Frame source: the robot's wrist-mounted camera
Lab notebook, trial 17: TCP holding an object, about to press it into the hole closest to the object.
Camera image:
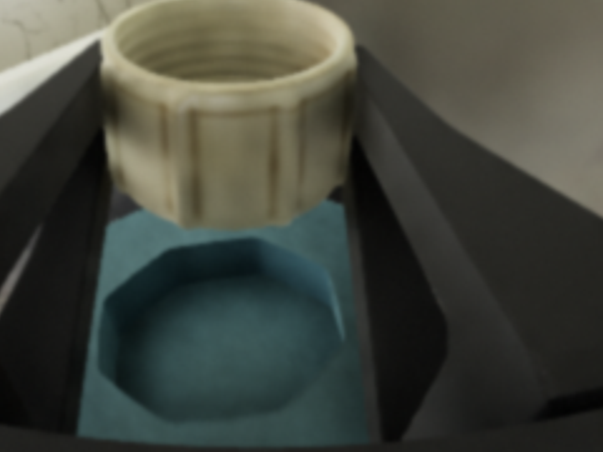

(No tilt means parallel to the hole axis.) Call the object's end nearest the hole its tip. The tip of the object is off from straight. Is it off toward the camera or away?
toward
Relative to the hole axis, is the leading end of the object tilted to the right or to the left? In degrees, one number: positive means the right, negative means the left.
-9.2
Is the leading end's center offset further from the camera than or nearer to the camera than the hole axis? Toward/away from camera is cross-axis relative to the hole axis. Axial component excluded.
further
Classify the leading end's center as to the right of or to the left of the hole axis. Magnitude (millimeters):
8.3 mm right
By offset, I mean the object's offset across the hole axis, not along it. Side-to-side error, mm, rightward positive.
8.3 mm
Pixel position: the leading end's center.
[229, 169]
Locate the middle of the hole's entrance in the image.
[216, 322]
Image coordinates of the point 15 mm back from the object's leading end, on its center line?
[228, 90]
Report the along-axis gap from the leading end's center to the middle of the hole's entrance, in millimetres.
23.8
